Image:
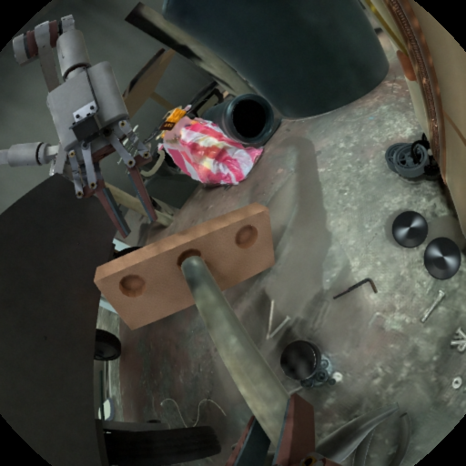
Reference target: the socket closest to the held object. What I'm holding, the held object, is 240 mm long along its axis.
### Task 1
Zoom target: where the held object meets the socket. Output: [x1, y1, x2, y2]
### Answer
[150, 220, 270, 340]
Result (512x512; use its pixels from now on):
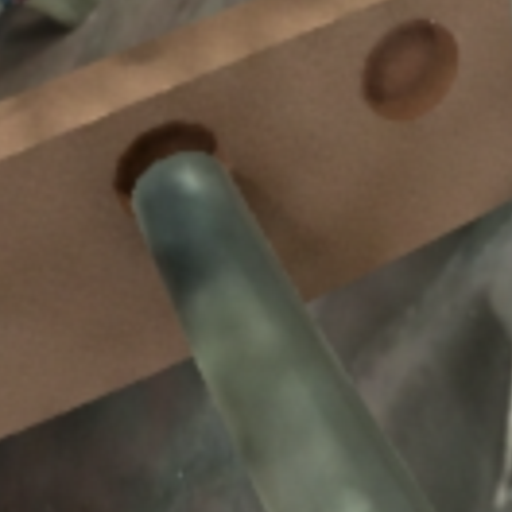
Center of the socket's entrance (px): x=173, y=176
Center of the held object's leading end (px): x=179, y=188
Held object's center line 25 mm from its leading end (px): x=208, y=253
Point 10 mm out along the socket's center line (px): x=183, y=194
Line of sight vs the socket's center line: 34 degrees
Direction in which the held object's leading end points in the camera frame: [-0.43, -0.55, 0.72]
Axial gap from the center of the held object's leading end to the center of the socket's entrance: 6.3 mm
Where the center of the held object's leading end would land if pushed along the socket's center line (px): x=173, y=176
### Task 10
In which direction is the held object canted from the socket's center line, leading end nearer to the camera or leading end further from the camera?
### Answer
Nearer
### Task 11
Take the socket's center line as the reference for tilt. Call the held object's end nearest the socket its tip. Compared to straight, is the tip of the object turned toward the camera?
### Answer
Yes
